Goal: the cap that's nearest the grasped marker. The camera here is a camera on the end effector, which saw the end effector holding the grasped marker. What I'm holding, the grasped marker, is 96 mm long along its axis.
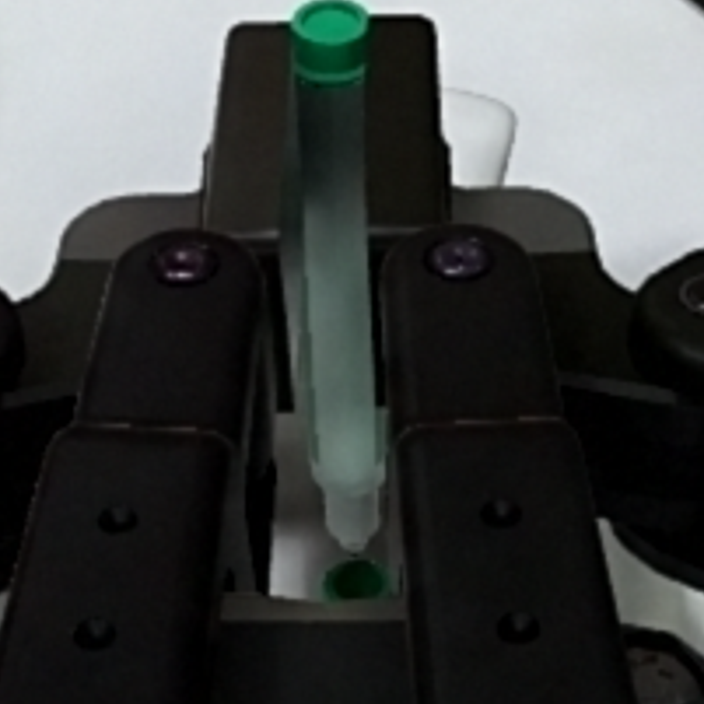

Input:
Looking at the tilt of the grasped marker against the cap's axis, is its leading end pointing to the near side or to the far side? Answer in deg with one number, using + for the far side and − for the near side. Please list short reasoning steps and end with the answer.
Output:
Leading end at (354, 554)
50 mm back along its center line: (341, 326)
If it were straight, that would be at (342, 286)
The difference has a component of 36.9 px to the near side
At about 5.2 px/mm, that's 36.9 / 5.2 = 7.1 mm
Its rear end leans asin(7.1 / 50) = 8° that way, so its leading end points to the far side
So: +8

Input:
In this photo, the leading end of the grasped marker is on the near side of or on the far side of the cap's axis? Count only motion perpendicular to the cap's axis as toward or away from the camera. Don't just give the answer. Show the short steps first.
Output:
Leading end at (354, 554), cap at (357, 583)
Gap along the axis ≈ 4.0 mm
Pushed straight in, it lands at (355, 572)
Its miss has a component of 11.2 px to the far side
Scale that way ≈ 5.15 px/mm
Offset = 11.2 / 5.15 = 2.2 mm
So: far side
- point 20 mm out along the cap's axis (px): (353, 489)
